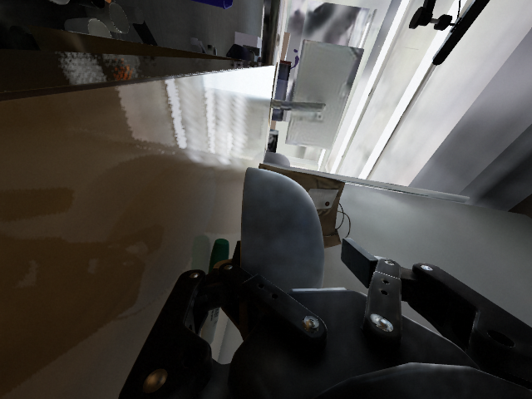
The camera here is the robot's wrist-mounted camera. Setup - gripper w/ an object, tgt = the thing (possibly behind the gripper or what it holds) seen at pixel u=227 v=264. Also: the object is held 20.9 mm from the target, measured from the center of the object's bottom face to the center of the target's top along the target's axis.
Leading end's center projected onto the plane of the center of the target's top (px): (231, 241)
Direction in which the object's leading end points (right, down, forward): [-1.00, 0.01, -0.03]
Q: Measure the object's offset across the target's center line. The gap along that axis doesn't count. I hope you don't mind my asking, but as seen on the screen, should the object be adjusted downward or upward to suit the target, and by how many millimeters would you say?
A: Downward, 24 mm
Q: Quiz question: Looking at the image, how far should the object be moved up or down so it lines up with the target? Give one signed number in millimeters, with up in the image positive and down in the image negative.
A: -24 mm
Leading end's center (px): (249, 245)
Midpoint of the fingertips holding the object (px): (291, 244)
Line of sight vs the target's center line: 80.7 deg
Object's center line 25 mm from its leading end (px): (271, 244)
